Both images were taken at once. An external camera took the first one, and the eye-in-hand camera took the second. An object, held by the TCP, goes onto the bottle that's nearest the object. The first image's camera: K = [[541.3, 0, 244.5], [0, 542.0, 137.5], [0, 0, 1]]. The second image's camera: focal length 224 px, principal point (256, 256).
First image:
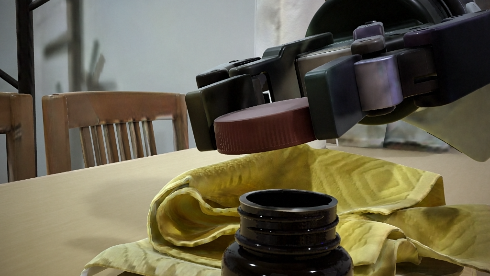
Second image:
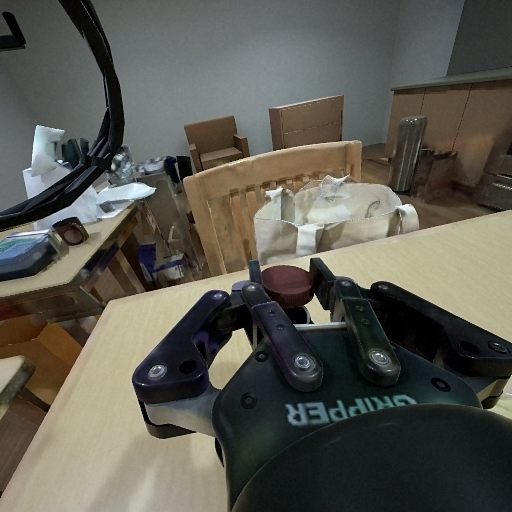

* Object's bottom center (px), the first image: (276, 138)
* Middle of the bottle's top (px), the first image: (288, 198)
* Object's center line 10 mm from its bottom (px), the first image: (271, 110)
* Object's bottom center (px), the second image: (285, 290)
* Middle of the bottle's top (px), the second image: (286, 316)
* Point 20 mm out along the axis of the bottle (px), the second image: (284, 298)
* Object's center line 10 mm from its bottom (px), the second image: (285, 278)
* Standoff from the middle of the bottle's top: 22 mm
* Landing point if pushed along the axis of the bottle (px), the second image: (287, 309)
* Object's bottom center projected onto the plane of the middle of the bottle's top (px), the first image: (275, 200)
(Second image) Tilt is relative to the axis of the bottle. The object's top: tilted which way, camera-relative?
Away from the camera.
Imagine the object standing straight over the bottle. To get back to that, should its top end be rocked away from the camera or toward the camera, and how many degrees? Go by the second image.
Toward the camera, 10 degrees.
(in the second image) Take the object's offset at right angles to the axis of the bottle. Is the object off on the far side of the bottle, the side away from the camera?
Yes
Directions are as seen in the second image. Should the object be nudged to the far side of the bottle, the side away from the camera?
No
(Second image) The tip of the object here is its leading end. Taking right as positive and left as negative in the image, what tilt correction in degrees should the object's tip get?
8°
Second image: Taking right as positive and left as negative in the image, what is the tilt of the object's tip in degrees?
-8°
